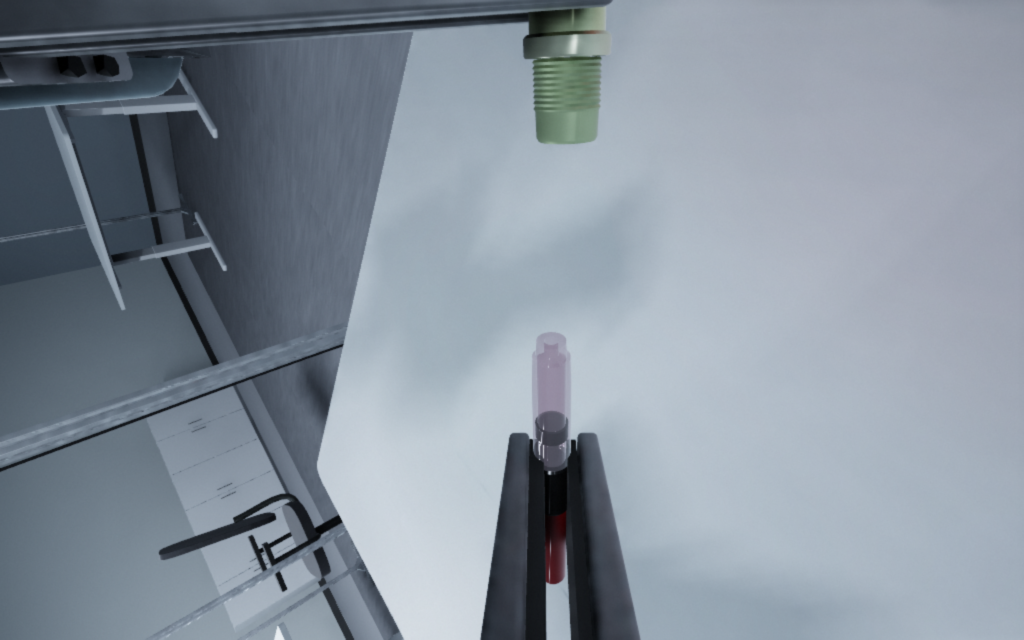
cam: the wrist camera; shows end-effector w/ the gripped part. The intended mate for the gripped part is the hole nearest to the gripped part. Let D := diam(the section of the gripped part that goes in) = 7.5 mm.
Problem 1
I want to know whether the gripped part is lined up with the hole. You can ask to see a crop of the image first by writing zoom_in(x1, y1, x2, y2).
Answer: zoom_in(260, 70, 720, 530)
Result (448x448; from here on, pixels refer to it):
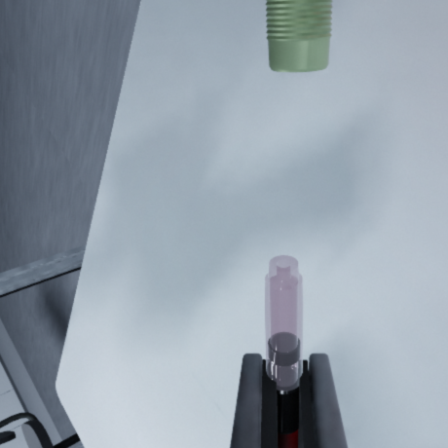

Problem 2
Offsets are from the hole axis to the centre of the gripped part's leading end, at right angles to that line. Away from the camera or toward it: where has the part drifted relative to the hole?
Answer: Away from it

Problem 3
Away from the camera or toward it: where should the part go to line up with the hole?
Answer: Toward it

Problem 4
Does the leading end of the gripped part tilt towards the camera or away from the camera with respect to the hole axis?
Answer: Towards

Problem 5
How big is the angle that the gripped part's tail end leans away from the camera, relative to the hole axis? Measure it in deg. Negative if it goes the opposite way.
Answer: 6

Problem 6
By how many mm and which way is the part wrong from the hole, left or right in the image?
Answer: 2.6 mm left

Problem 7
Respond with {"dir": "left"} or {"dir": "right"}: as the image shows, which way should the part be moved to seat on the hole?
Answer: {"dir": "right"}

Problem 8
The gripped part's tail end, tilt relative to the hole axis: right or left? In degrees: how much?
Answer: 0°
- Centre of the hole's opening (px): (298, 68)
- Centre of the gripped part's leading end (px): (283, 263)
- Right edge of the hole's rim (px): (324, 67)
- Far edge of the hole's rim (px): (298, 65)
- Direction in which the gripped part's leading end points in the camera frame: [-0.05, -0.84, -0.53]
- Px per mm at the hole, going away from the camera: 0.9
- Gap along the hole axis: 34.9 mm
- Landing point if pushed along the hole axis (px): (281, 63)
